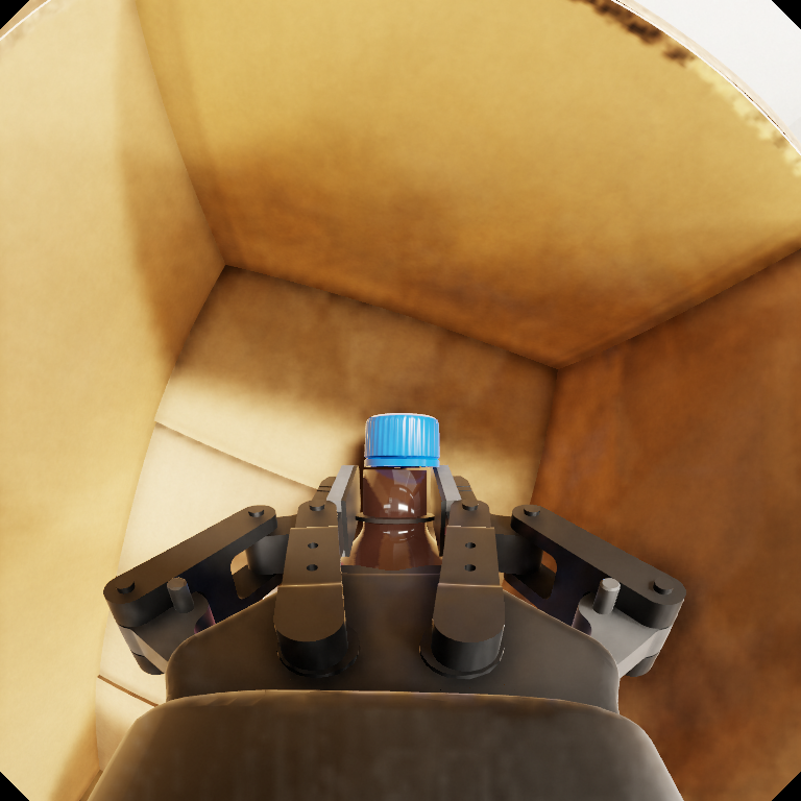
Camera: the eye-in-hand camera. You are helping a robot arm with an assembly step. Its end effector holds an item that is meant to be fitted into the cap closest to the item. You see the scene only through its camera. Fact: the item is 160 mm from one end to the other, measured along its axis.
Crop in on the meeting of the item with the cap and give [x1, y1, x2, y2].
[300, 430, 470, 600]
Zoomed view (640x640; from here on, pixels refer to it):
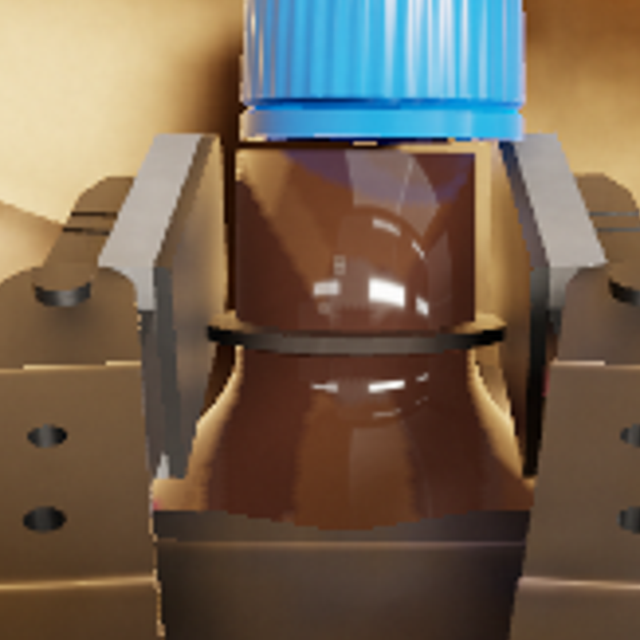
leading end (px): (356, 152)
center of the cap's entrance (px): (382, 140)
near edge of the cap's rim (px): (383, 136)
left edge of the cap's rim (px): (259, 138)
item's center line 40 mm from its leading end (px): (355, 522)
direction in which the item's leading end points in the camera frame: [0.00, -0.98, 0.20]
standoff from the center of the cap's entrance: 1.3 mm
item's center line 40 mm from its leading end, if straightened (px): (352, 521)
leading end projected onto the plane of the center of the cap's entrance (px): (356, 140)
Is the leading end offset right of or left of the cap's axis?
left
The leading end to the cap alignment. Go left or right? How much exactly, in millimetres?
right, 2.7 mm
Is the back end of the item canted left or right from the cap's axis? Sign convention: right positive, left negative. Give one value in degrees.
0.5
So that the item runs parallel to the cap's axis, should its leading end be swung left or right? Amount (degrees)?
right, 0.5°
